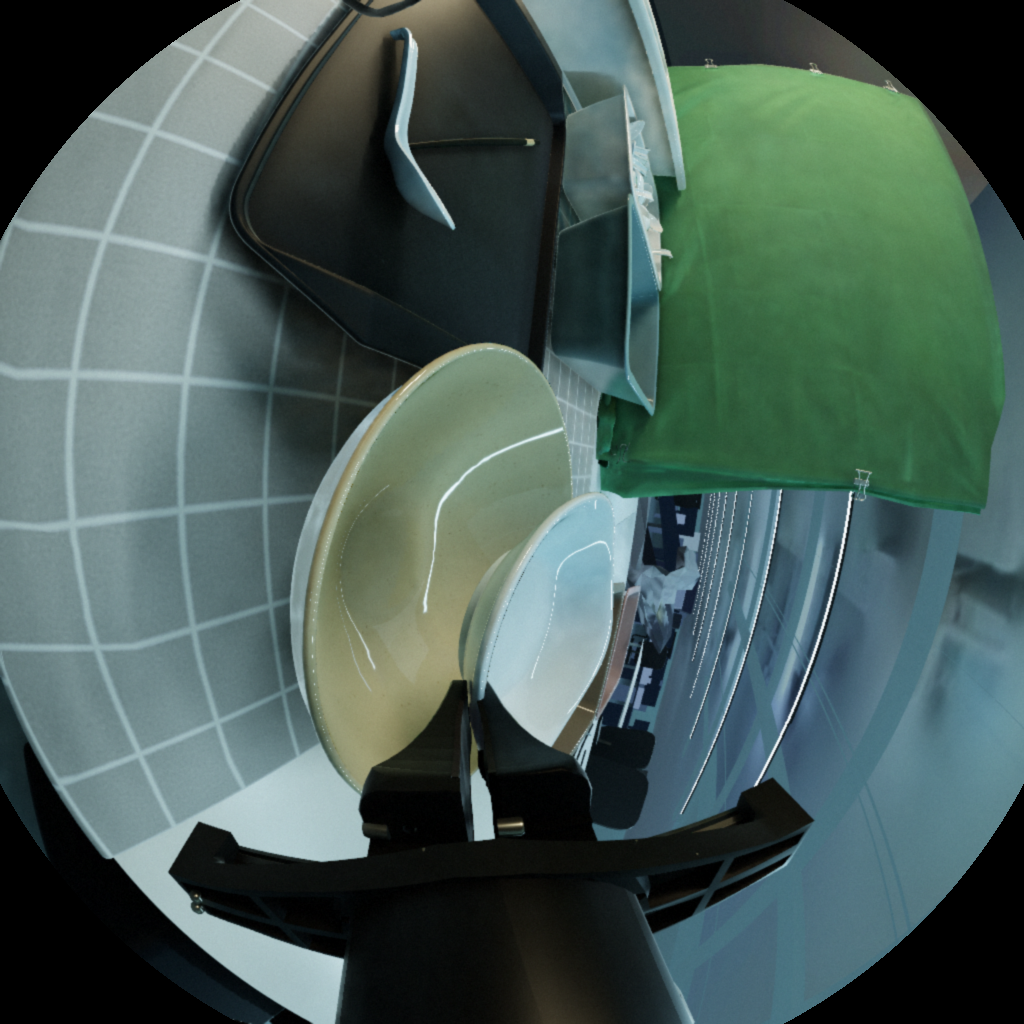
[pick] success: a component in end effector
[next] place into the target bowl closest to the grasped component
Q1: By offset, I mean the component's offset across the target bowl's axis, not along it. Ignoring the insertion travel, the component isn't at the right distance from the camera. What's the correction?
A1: Bring it closer to the camera.
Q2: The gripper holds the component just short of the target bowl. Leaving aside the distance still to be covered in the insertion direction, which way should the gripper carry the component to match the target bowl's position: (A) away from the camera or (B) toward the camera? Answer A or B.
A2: B
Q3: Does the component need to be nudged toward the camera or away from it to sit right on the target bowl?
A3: Toward it
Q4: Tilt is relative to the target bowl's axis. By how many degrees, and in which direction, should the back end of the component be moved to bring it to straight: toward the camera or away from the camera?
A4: 7.1°, away from the camera
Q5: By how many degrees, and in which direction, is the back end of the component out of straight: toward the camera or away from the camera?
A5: 7.1°, toward the camera
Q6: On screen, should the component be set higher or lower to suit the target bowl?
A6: higher
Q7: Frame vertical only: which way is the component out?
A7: Toward the bottom
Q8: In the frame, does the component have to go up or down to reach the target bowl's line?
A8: It has to go up in the frame.
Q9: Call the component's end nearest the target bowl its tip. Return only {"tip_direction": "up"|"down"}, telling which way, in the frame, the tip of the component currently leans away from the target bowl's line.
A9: {"tip_direction": "up"}
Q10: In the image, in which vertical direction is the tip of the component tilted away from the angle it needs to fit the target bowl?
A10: Up
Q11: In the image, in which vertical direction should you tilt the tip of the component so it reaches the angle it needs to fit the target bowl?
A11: Down
